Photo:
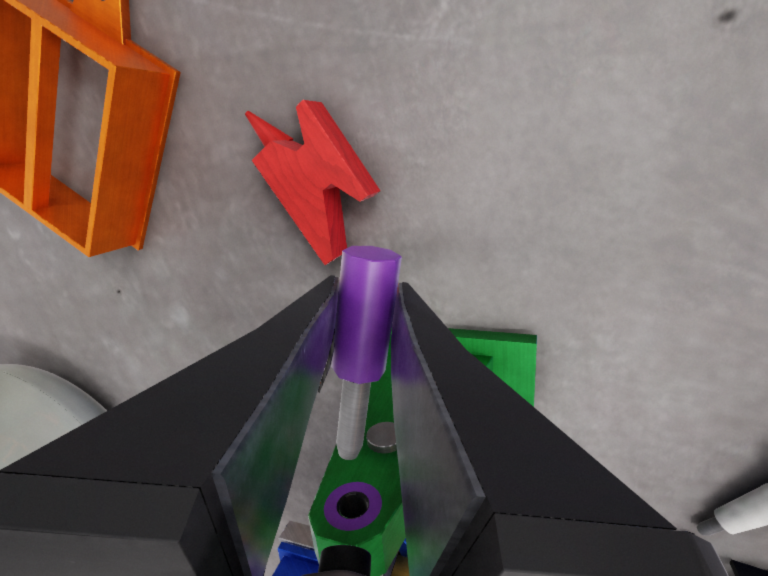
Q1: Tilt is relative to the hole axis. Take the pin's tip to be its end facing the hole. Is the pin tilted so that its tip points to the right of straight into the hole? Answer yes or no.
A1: no
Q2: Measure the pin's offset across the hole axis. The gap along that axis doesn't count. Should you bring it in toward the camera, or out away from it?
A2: In toward the camera
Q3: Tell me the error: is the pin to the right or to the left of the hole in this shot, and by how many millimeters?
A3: To the right, 0.9 millimeters
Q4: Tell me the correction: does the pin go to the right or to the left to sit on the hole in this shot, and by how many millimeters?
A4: To the left, 0.9 millimeters
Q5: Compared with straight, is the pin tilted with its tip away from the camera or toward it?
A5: It's tilted with its tip away from the camera.
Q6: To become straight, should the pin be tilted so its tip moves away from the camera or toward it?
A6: It should be tilted so its tip moves toward the camera.
